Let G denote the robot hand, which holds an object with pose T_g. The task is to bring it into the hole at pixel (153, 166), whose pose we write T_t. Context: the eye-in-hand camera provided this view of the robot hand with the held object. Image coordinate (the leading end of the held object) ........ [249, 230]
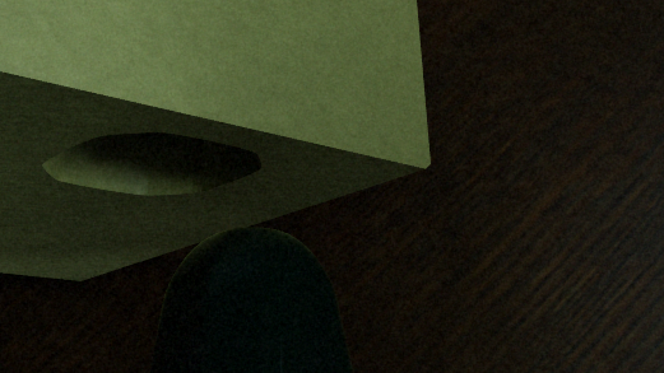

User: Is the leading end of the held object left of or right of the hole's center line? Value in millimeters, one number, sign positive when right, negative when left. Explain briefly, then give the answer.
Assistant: Leading end at [249, 230], hole at [153, 166]
Gap along the axis ≈ 9.9 mm
Pushed straight in, it lands at [247, 128]
Its miss has a component of 93.8 px right
Scale that way ≈ 10.08 px/mm
Offset = 93.8 / 10.08 = 9.3 mm
Answer: +9.3
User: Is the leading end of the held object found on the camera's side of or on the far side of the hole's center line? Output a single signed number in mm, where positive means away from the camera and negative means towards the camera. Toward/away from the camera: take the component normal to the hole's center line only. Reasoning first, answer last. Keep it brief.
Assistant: Leading end at [249, 230], hole at [153, 166]
Gap along the axis ≈ 9.9 mm
Pushed straight in, it lands at [247, 128]
Its miss has a component of 36.7 px towards the camera
Scale that way ≈ 3.04 px/mm
Offset = 36.7 / 3.04 = 12.1 mm
Answer: -12.1
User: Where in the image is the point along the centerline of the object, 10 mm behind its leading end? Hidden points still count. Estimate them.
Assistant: [251, 341]
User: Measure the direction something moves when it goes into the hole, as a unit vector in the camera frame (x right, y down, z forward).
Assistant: [-0.04, -0.94, 0.34]
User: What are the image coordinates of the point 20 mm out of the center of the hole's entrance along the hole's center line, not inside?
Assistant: [152, 362]
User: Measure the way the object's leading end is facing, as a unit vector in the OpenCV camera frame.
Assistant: [-0.03, -0.94, 0.33]
